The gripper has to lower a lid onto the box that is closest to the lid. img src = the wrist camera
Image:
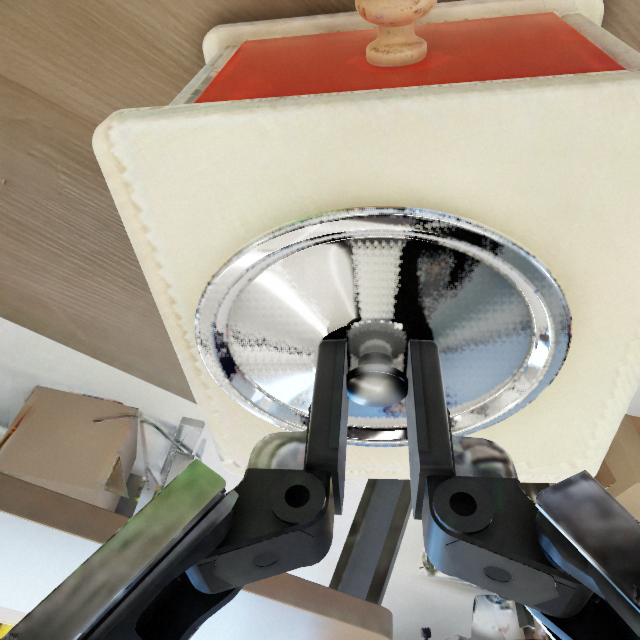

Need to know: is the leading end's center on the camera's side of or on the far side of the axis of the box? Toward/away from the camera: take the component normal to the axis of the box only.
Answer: Camera's side
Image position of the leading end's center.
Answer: (375, 350)
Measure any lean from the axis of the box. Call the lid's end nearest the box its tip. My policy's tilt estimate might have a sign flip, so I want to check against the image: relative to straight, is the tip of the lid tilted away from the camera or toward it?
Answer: The tip is tilted toward the camera.
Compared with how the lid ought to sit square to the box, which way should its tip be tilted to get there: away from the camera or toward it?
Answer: Away from the camera
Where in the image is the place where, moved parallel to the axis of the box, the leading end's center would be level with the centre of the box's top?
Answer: (376, 319)
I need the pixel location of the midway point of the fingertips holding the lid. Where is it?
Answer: (375, 370)
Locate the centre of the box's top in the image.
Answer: (400, 350)
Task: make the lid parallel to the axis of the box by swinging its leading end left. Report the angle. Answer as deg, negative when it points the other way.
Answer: -0.1
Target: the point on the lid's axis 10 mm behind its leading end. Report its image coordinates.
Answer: (375, 380)
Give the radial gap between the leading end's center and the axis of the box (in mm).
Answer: 15 mm
